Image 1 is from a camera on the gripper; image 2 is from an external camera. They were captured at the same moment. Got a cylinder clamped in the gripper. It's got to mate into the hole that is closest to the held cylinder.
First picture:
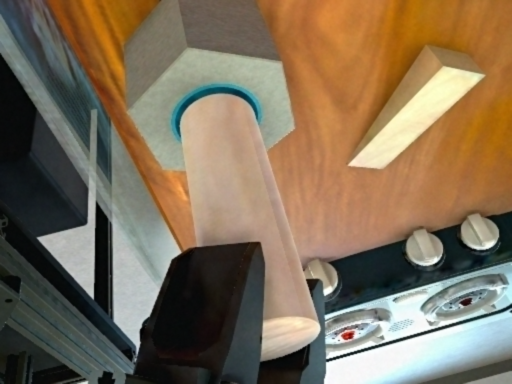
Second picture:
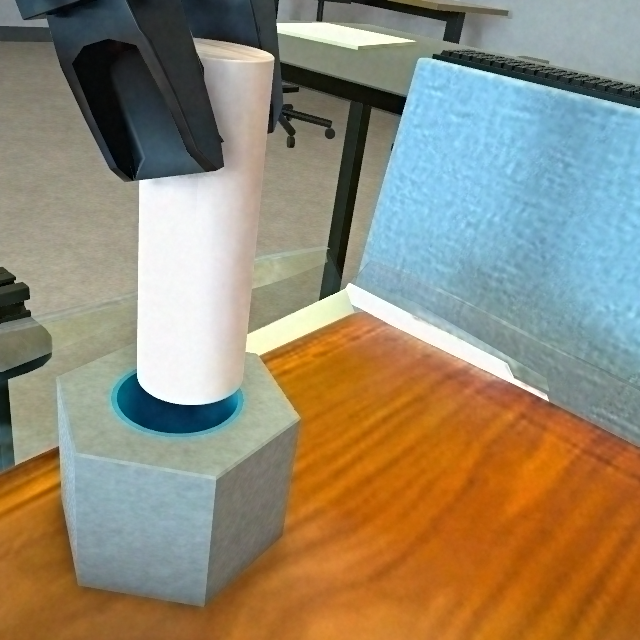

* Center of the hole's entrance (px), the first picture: [217, 121]
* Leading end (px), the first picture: [217, 123]
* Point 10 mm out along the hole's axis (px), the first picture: [221, 138]
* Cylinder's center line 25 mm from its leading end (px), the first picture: [228, 170]
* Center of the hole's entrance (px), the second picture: [178, 396]
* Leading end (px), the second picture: [190, 375]
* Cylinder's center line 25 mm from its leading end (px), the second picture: [195, 297]
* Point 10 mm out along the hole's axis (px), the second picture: [180, 367]
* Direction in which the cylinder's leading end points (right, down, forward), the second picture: [-0.13, 0.87, 0.47]
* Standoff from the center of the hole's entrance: 6 mm
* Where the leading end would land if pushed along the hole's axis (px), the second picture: [189, 391]
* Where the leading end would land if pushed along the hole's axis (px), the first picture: [215, 114]
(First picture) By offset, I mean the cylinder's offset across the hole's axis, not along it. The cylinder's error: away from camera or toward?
Toward the camera.
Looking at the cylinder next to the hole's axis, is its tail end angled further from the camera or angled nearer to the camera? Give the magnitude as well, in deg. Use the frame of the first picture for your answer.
0°
